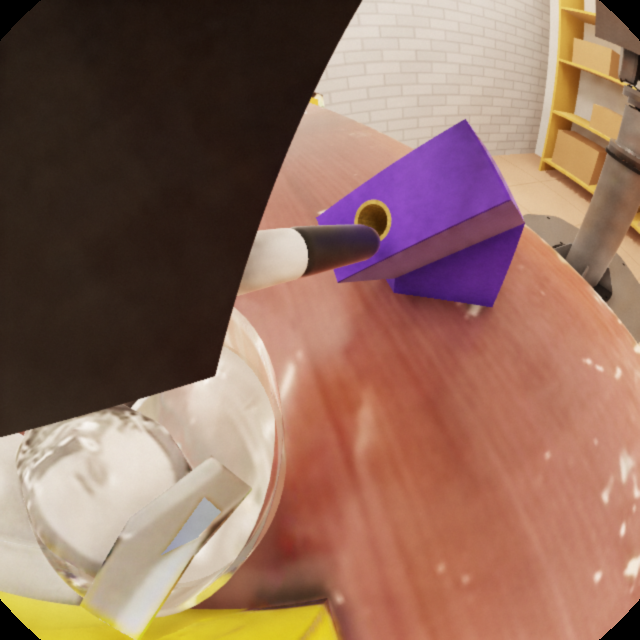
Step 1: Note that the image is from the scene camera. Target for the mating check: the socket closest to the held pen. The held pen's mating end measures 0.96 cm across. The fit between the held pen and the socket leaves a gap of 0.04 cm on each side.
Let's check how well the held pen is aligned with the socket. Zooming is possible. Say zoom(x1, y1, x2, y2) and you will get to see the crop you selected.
zoom(220, 130, 460, 370)
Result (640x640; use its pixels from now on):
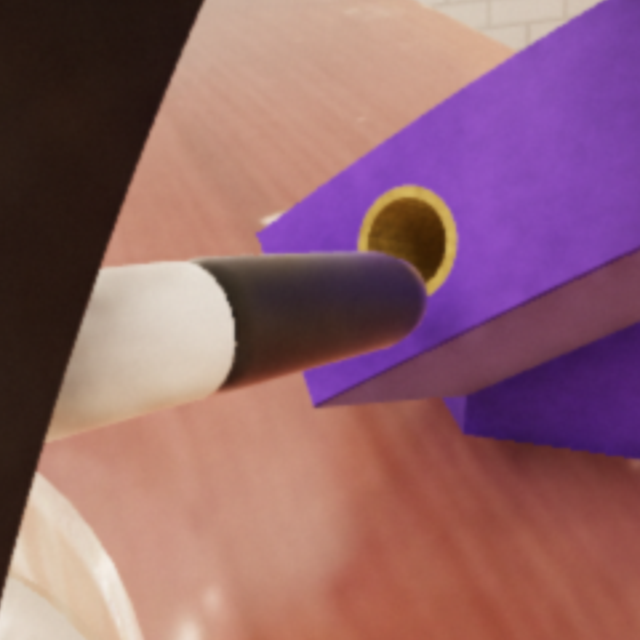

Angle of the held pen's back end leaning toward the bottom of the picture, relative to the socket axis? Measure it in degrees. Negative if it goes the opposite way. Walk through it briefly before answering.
Leading end at [397, 297]
30 mm back along its center line: [174, 332]
If it were straight, that would be at [148, 279]
The difference has a component of 48.2 px toward the bottom of the picture
At about 14.25 px/mm, that's 48.2 / 14.25 = 3.4 mm
Its back end leans asin(3.4 / 30) = 7° that way, so its leading end points toward the top of the picture
=> 7

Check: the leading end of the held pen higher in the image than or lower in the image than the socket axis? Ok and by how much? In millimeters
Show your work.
Leading end at [397, 297], socket at [405, 243]
Gap along the axis ≈ 7.2 mm
Pushed straight in, it lands at [437, 301]
Its miss has a component of 51.9 px toward the bottom of the picture
Scale that way ≈ 9.23 px/mm
Offset = 51.9 / 9.23 = 5.6 mm
=> Lower, 5.6 mm

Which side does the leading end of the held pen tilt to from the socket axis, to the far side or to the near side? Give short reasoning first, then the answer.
Leading end at [397, 297]
30 mm back along its center line: [174, 332]
If it were straight, that would be at [148, 279]
The difference has a component of 27.2 px to the near side
At about 8.84 px/mm, that's 27.2 / 8.84 = 3.1 mm
Its back end leans asin(3.1 / 30) = 6° that way, so its leading end points to the far side
=> Far side

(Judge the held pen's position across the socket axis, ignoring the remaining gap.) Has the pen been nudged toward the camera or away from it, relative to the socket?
Toward it

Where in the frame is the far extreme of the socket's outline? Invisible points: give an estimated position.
[367, 239]

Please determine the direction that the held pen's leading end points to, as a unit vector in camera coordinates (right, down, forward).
[0.64, -0.29, 0.72]

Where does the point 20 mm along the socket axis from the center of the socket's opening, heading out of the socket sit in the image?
[276, 221]

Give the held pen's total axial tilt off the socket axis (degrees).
9°
